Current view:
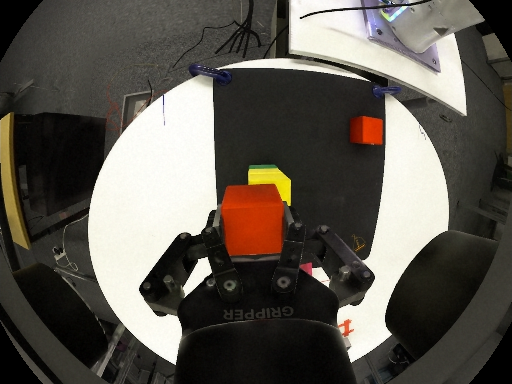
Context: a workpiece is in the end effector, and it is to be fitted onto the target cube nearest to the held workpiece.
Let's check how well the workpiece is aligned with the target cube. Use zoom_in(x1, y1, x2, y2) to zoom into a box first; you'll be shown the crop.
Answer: zoom_in(140, 130, 290, 280)
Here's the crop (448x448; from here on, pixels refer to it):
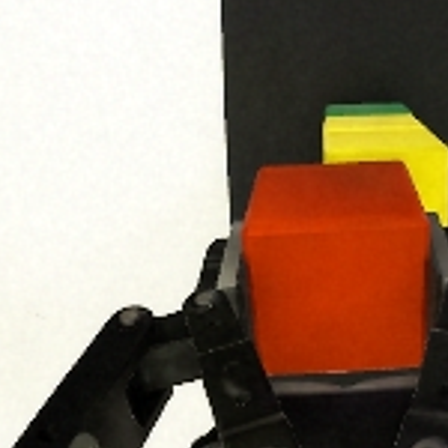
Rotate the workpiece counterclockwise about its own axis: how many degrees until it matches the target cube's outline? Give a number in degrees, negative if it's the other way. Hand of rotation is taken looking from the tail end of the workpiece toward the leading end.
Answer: -1
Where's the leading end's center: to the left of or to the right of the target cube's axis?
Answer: Left
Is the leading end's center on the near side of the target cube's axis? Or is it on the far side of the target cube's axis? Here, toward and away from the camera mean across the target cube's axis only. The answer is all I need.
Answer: Near side
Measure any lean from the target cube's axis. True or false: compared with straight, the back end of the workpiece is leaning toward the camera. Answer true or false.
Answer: false
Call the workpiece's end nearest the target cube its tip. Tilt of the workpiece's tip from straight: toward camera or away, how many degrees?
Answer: Toward, 8°
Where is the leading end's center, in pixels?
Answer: (334, 228)
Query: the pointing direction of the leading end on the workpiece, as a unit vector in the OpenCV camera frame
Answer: [-0.04, -0.36, 0.93]
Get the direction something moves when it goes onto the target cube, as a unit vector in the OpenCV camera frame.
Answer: [-0.03, -0.24, 0.97]
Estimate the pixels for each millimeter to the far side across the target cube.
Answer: 2.4
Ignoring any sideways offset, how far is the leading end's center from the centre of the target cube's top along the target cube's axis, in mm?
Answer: Hard to tell at this size: roughly 18 to 42 mm. A closer look would help.
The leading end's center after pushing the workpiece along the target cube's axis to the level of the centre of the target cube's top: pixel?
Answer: (333, 207)
